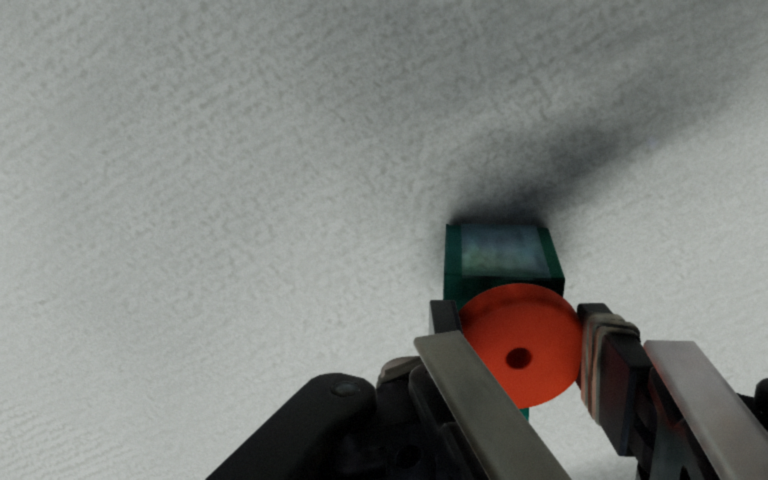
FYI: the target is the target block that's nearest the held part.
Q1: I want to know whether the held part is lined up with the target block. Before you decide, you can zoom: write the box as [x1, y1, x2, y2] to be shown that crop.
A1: [380, 220, 610, 450]
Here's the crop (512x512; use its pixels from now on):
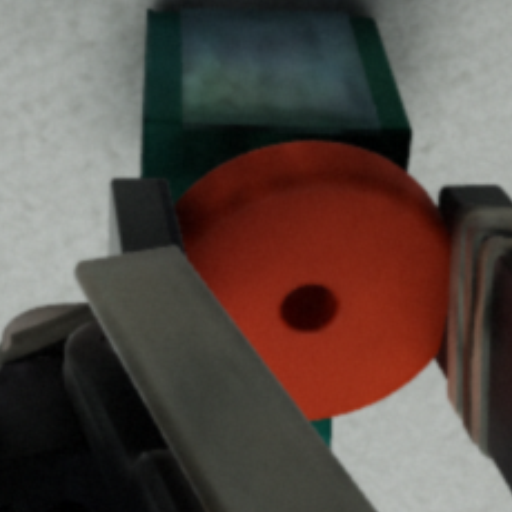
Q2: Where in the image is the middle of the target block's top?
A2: [271, 211]
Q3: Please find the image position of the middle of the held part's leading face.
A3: [294, 262]
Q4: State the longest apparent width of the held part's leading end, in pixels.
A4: 298 px
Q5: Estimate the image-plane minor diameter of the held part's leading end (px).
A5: 237 px
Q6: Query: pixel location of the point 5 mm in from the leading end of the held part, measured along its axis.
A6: [302, 287]
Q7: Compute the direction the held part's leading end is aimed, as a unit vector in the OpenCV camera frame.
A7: [-0.01, -0.46, 0.89]
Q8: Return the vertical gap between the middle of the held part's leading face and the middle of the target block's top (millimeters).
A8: 16.1 mm
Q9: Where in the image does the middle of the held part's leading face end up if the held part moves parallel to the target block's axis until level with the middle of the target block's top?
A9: [285, 195]
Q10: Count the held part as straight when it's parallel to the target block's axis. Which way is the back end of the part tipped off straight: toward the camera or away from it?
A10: The back end is tipped away from the camera.
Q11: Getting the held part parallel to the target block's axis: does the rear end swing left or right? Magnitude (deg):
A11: left, 6°
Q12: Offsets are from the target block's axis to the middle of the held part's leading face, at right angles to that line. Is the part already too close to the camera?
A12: Yes
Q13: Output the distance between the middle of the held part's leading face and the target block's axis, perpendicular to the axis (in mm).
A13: 3.0 mm
